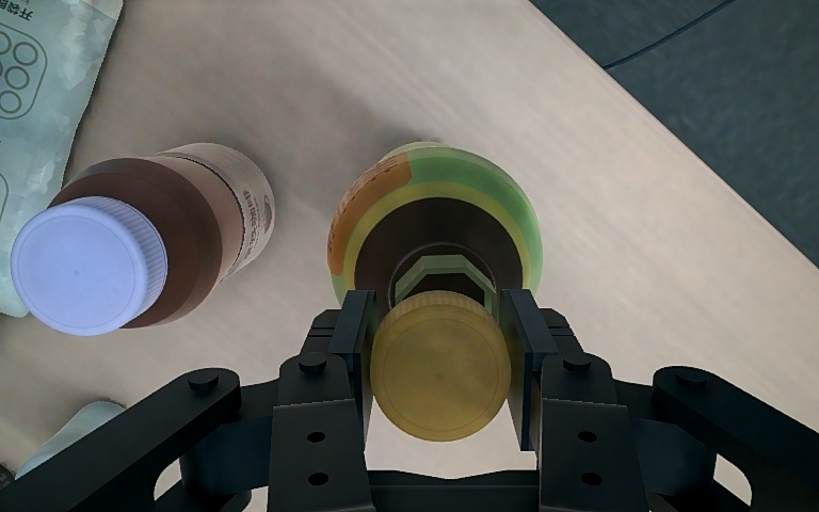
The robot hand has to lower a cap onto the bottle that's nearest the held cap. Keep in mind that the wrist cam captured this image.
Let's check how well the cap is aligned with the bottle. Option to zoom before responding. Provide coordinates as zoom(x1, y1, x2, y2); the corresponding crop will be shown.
zoom(300, 250, 560, 510)
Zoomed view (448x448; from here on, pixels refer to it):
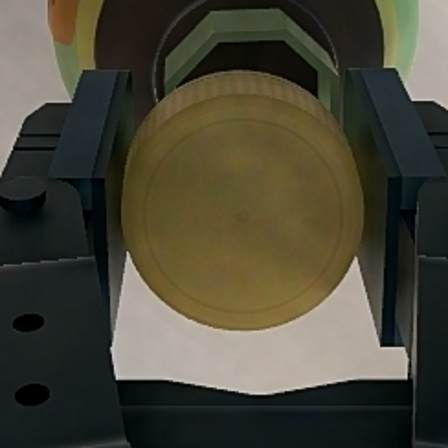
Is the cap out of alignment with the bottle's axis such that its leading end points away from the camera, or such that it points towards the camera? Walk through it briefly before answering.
If it were straight, the cap would be seen about 22° from end-on
It's seen about 15° from end-on
Its rear end leans 22 - 15 = 7° towards the camera, so its leading end points away from the camera
Answer: away
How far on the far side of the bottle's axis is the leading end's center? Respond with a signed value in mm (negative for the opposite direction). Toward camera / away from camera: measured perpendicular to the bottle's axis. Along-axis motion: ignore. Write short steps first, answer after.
Leading end at (239, 182), bottle at (252, 114)
Gap along the axis ≈ 5.2 mm
Pushed straight on, it lands at (237, 169)
Its miss has a component of 51.0 px away from the camera
Scale that way ≈ 6.67 px/mm
Offset = 51.0 / 6.67 = 7.6 mm
Answer: 7.6
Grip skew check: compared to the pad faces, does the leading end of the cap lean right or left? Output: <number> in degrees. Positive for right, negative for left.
0
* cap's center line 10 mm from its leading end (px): (241, 202)
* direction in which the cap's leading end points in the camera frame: [0.02, -0.10, 0.99]
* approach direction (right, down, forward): [-0.01, -0.23, 0.97]
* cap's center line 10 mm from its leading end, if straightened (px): (243, 211)
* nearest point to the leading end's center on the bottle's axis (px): (255, 126)
